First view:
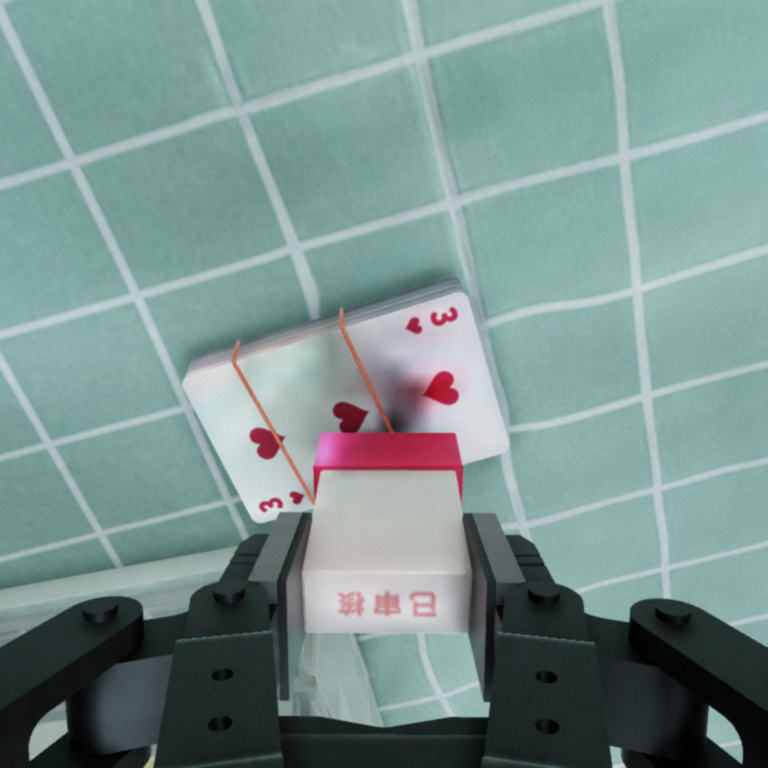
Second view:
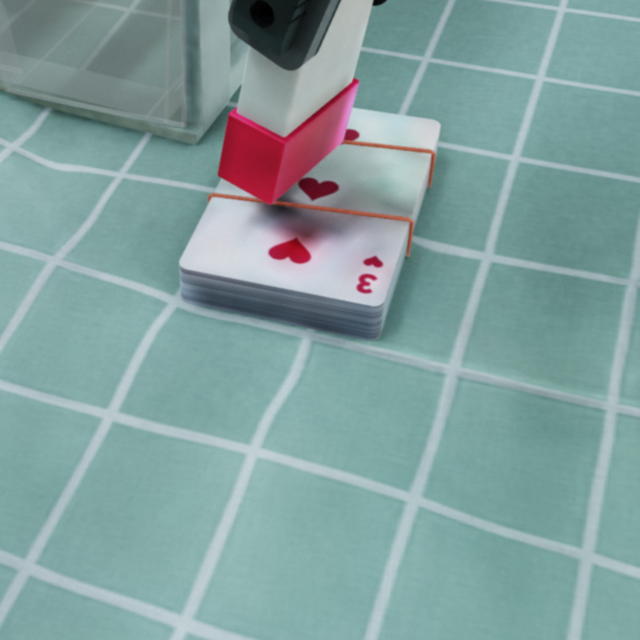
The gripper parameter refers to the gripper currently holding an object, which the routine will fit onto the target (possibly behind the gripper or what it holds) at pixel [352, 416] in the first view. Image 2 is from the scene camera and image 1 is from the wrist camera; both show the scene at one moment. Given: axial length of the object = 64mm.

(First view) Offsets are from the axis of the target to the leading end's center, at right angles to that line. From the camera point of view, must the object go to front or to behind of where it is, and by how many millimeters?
To front, 6.5 mm

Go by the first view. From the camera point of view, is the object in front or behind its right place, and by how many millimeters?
Behind, 6.5 mm

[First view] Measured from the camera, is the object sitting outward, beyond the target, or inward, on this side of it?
Outward

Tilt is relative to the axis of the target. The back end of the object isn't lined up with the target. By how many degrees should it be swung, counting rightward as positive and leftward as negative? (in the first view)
+3°

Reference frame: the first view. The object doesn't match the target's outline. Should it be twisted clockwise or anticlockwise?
anticlockwise

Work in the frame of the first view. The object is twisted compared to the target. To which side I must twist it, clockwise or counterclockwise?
Counterclockwise

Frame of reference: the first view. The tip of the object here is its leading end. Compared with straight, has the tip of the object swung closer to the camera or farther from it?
farther

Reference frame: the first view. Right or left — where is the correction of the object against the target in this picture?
Left

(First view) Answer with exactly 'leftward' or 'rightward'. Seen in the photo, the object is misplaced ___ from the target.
rightward
